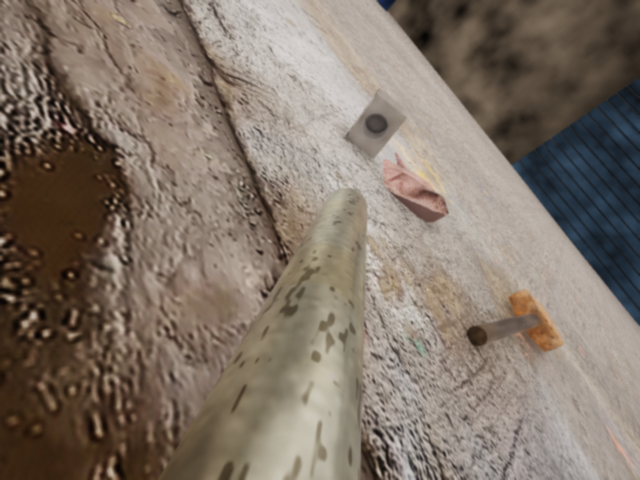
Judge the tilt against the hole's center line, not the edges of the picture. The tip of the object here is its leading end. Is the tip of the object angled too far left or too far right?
Too far left
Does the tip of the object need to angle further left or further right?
Further right
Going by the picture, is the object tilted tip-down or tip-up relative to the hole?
tip-down
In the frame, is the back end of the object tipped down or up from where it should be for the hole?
up
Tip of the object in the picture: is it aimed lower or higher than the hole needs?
lower
